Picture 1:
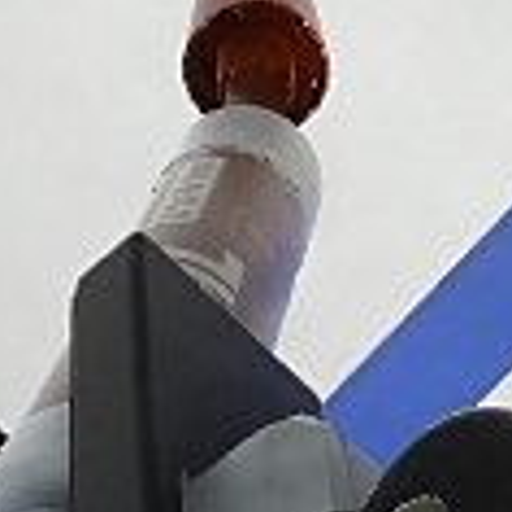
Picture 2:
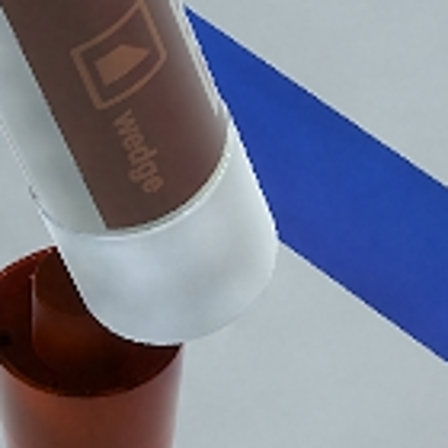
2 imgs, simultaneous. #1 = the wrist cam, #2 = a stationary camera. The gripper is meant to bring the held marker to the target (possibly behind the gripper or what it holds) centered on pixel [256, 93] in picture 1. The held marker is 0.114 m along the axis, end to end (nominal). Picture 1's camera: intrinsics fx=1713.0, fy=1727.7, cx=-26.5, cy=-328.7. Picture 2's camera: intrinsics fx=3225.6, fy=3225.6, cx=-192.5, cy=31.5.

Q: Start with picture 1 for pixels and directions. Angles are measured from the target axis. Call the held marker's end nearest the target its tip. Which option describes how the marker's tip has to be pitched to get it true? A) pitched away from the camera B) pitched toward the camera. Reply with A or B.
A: B
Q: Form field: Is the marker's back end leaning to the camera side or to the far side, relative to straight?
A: The back end leans 13.6° to the camera side.
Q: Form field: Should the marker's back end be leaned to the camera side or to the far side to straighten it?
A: The back end should be leaned 13.6° to the far side.
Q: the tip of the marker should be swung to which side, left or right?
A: left
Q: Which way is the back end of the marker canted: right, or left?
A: It's canted left.
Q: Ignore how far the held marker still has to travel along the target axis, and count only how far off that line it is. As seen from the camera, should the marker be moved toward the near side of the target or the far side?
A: near
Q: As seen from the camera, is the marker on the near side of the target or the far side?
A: far
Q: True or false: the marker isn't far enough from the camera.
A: False
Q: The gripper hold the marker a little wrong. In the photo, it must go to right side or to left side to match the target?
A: Right side
